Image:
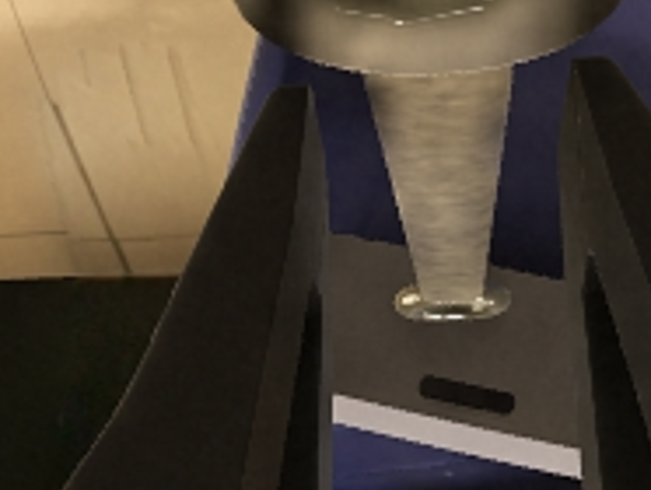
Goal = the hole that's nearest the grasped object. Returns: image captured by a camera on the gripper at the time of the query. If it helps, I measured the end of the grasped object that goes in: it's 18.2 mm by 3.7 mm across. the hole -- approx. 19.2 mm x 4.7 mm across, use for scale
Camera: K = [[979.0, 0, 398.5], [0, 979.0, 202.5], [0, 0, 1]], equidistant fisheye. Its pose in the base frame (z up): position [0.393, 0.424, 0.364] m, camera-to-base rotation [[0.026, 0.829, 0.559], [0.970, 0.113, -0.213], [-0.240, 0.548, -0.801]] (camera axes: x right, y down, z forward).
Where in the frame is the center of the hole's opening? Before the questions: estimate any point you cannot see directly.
(466, 395)
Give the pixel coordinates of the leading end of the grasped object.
(453, 310)
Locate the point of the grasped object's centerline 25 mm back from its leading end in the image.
(451, 281)
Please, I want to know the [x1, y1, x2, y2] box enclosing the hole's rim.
[418, 375, 515, 414]
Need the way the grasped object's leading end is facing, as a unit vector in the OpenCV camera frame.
[0.06, 0.27, 0.96]
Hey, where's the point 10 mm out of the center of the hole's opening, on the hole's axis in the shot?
(466, 378)
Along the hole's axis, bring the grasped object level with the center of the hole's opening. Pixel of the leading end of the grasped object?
(455, 371)
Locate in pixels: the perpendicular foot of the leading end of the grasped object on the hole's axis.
(466, 337)
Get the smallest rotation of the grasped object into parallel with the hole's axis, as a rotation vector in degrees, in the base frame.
[0, -13, 3]
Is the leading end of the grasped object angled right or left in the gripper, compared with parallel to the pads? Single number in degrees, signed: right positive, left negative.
2
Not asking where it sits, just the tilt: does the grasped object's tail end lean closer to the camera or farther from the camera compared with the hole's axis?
Closer
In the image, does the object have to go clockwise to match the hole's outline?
Yes.
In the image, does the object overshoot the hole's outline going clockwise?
No.
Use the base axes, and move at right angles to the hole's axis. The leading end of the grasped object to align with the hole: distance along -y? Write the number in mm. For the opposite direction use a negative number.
-3
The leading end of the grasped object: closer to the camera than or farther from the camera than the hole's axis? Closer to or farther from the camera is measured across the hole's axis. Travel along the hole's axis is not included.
Farther
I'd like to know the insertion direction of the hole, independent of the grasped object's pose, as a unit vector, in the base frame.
[0.90, -0.07, -0.44]
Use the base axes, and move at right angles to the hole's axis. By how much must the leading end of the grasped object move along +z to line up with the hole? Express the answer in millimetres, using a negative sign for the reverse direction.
4
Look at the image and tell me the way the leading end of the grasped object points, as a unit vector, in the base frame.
[0.76, -0.11, -0.64]
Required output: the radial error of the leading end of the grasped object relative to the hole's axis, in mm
5
